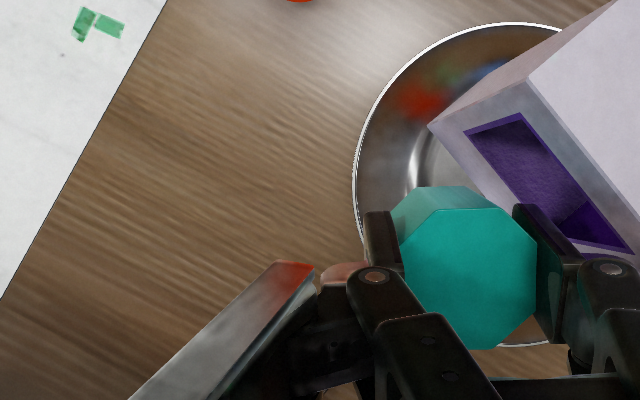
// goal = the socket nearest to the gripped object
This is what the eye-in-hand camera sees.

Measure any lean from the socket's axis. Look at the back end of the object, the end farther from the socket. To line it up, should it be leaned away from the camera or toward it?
Toward it
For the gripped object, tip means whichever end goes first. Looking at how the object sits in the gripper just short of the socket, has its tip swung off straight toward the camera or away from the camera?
Its tip has swung 9.7° toward the camera.
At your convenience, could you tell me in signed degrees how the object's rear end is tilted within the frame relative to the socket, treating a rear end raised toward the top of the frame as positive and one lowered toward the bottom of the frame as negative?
-3.8°
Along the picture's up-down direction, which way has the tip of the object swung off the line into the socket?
Upward
